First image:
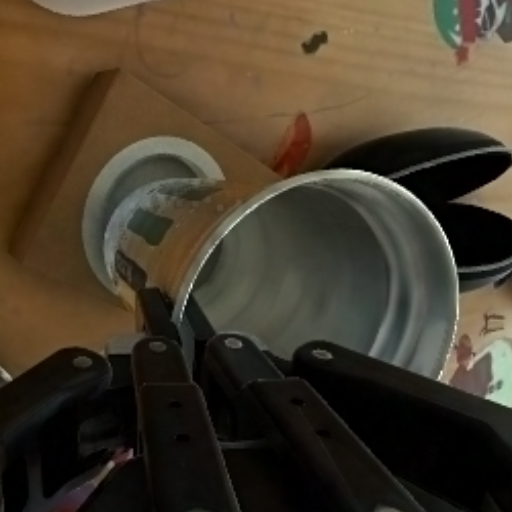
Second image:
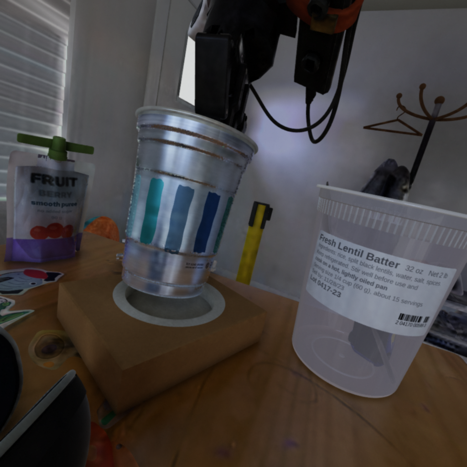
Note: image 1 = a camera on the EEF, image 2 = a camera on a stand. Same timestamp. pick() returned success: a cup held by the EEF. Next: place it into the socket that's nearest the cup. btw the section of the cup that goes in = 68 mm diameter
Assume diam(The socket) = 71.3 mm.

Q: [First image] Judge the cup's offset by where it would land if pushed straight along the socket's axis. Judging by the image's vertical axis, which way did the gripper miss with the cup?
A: Down
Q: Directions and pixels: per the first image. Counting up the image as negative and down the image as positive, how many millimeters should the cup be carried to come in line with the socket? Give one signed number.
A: -9.6 mm
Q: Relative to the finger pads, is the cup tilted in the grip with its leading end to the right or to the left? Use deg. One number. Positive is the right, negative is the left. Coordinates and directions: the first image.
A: -11
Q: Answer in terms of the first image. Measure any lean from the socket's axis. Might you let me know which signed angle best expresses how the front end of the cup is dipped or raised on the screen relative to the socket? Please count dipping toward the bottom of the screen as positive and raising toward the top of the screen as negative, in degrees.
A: -3°
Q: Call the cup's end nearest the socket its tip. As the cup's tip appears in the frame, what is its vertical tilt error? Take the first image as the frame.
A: Tip tilted up
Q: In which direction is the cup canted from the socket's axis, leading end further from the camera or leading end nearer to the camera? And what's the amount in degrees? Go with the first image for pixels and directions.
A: Further, 8°
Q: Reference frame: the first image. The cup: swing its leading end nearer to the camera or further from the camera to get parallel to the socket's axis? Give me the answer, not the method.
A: Nearer
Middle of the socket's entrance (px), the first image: [161, 222]
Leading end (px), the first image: [164, 243]
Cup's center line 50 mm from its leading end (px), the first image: [209, 269]
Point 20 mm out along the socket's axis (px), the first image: [182, 229]
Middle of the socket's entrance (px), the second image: [171, 294]
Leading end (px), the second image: [163, 283]
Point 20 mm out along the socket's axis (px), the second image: [175, 272]
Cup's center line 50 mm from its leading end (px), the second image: [177, 224]
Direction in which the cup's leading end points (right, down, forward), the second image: [-0.25, 0.97, 0.07]
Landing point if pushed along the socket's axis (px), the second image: [162, 290]
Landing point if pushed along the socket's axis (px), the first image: [158, 240]
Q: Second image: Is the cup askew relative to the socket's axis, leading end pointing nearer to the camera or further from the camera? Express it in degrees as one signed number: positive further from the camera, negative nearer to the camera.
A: -8
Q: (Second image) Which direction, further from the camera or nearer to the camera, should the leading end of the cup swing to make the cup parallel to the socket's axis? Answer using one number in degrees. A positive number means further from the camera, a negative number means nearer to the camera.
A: 8
